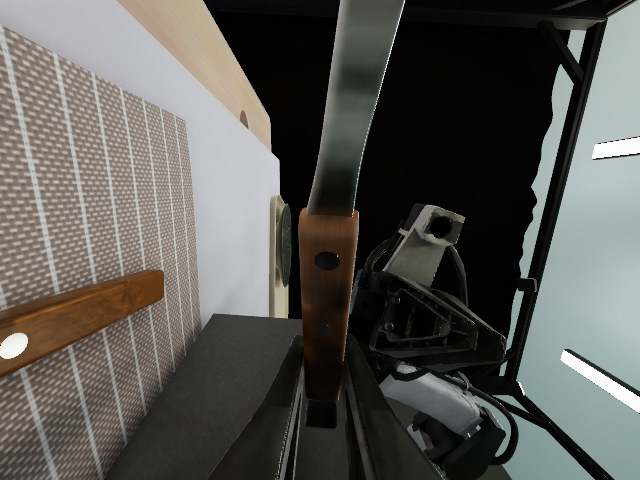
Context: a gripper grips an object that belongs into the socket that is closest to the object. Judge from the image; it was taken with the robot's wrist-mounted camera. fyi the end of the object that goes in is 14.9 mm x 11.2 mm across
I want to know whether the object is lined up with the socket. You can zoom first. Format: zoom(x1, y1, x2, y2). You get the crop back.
zoom(210, 260, 410, 460)
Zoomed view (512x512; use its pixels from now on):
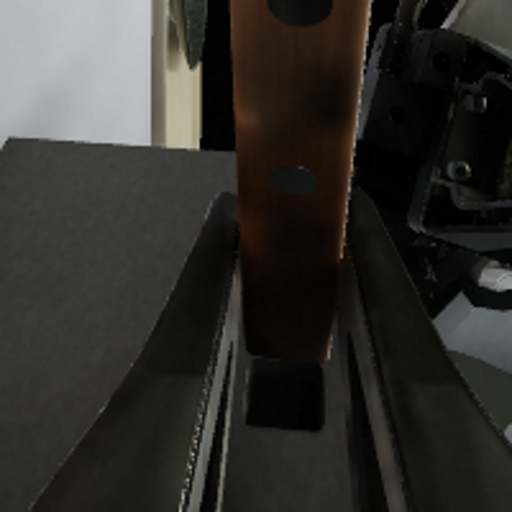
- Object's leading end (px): x=288, y=330
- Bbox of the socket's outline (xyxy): [241, 357, 324, 432]
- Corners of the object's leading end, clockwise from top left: x=254, y=295, x=328, y=304, x=325, y=368, x=246, y=358
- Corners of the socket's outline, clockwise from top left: x=248, y=357, x=324, y=363, x=324, y=432, x=241, y=425
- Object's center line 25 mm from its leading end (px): x=293, y=269
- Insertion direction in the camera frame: [-0.03, 0.90, 0.44]
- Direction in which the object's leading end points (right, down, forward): [-0.02, 0.78, 0.62]
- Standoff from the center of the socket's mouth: 18.9 mm
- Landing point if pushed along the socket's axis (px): x=285, y=389
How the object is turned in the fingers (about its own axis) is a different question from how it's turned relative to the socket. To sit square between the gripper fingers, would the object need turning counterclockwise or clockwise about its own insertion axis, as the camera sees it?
Counterclockwise
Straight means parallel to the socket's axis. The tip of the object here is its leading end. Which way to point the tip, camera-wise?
Toward the camera.
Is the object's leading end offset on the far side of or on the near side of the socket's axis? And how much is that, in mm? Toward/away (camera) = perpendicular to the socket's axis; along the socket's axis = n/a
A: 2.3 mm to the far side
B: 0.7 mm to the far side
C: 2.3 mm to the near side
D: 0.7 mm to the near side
B
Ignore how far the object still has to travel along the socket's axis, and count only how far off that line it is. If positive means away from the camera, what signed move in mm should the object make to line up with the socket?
-0.7 mm
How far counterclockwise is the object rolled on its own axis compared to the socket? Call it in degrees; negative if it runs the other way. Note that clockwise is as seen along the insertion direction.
-2
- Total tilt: 12°
